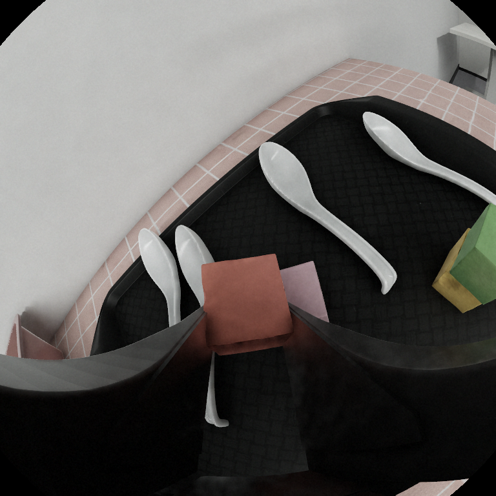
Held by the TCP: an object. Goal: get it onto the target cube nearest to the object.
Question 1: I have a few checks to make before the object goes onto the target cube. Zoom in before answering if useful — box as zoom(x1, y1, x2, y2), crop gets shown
zoom(140, 220, 390, 470)
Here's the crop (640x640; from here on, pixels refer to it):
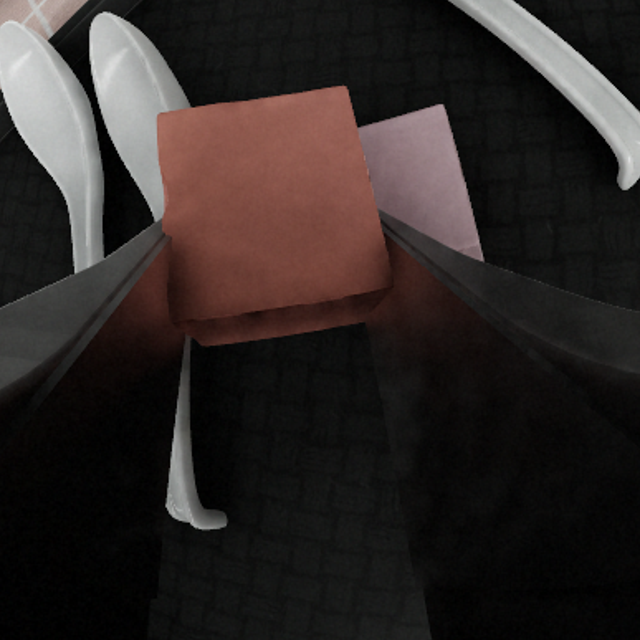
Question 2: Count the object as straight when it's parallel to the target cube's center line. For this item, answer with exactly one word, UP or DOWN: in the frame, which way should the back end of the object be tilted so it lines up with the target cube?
DOWN
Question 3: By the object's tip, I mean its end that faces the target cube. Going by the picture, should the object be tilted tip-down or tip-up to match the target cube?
tip-up
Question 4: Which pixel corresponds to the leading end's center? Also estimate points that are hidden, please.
[272, 250]
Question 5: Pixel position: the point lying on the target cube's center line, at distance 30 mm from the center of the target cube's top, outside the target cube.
[348, 145]
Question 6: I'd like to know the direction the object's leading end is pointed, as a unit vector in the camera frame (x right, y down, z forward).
[0.03, 0.56, 0.83]
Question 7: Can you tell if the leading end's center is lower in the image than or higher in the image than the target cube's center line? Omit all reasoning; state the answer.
Lower
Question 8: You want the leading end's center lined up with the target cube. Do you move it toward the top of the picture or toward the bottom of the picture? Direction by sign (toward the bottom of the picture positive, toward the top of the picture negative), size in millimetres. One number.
-12.5
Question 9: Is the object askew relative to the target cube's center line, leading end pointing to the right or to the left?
Left
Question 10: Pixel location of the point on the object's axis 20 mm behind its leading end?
[268, 218]
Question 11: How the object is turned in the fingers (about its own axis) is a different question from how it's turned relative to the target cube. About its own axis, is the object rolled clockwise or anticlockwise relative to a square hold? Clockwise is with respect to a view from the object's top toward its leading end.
Anticlockwise
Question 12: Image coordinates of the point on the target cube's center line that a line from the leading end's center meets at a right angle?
[375, 180]
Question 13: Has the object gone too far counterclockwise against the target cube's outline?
Yes
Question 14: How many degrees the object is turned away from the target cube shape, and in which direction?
2° counterclockwise
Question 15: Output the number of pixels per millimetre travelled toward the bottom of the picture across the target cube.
4.4
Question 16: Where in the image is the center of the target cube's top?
[384, 191]
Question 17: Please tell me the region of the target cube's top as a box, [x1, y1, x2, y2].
[298, 100, 480, 284]
